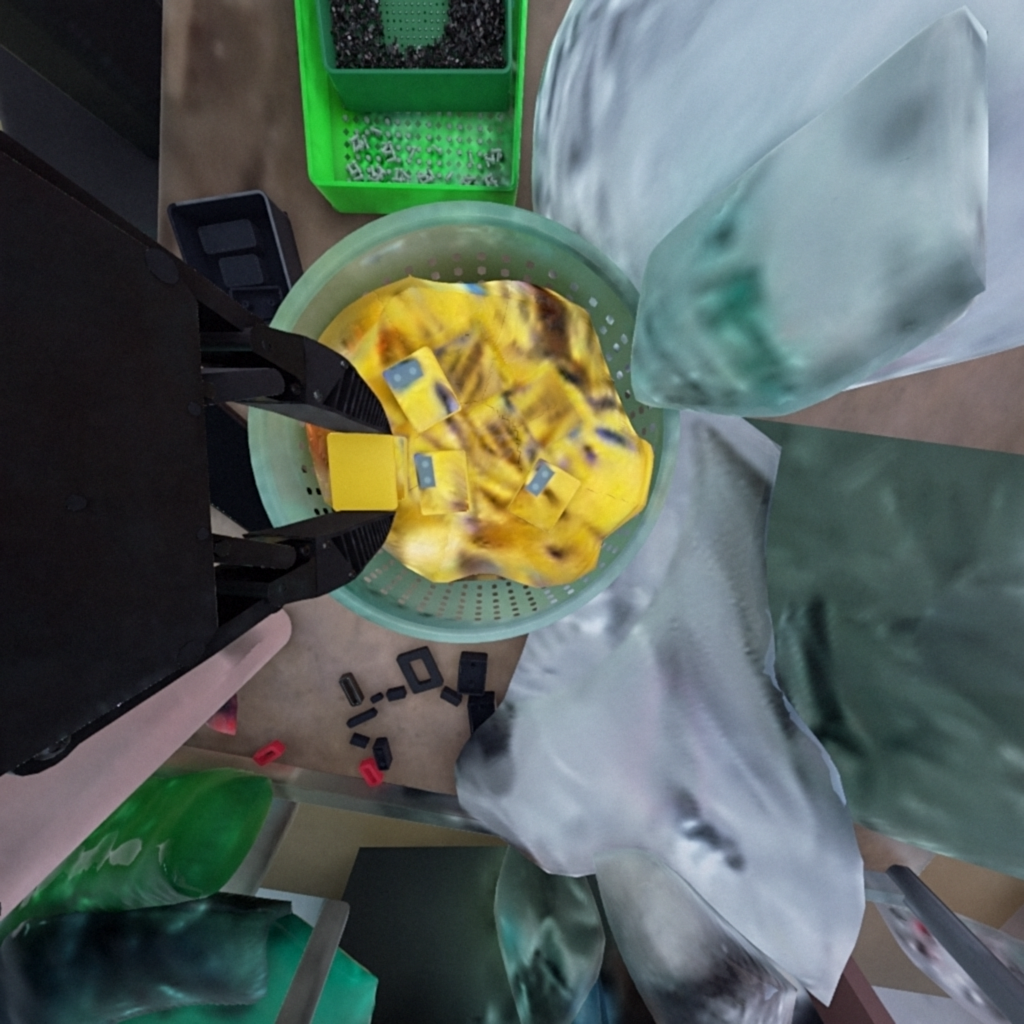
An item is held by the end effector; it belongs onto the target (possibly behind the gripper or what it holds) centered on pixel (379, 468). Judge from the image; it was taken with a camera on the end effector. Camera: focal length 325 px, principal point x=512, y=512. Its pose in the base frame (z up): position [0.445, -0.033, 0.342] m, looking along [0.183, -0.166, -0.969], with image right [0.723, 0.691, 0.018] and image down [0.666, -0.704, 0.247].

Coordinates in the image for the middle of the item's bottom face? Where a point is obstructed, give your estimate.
x=365, y=472
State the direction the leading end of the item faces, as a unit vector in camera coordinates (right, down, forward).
[-0.14, -0.14, 0.98]
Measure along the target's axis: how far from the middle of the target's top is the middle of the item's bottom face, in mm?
28 mm
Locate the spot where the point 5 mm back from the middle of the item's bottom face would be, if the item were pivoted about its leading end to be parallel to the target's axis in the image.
x=361, y=473
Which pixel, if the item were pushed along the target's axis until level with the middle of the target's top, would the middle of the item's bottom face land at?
x=384, y=466
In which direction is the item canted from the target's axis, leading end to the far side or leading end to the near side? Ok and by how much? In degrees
9° to the far side
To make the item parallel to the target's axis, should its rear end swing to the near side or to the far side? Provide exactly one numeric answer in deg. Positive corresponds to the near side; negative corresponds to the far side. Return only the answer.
-9
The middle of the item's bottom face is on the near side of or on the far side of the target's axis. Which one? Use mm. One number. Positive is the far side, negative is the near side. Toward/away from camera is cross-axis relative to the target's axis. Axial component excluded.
-4
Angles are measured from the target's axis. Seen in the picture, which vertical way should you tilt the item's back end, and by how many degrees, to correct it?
Down, 4°
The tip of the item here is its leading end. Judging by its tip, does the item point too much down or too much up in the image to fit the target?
down
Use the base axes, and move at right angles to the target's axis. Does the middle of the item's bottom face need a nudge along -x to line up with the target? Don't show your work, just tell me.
Yes
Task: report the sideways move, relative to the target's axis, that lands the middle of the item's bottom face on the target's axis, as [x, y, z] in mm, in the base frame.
[-1.8, -3.3, 0.0]
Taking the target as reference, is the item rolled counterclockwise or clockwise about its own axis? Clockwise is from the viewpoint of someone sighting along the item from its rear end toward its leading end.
Counterclockwise
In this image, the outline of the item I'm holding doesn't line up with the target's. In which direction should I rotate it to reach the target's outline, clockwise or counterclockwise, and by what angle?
Clockwise, 4°.
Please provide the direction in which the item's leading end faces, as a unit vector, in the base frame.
[-0.02, -0.17, -0.99]
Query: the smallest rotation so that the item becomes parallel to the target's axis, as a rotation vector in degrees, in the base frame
[10, -1, 0]
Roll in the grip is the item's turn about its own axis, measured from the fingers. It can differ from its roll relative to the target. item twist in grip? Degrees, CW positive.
-2°
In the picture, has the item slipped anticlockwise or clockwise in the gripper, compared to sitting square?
anticlockwise
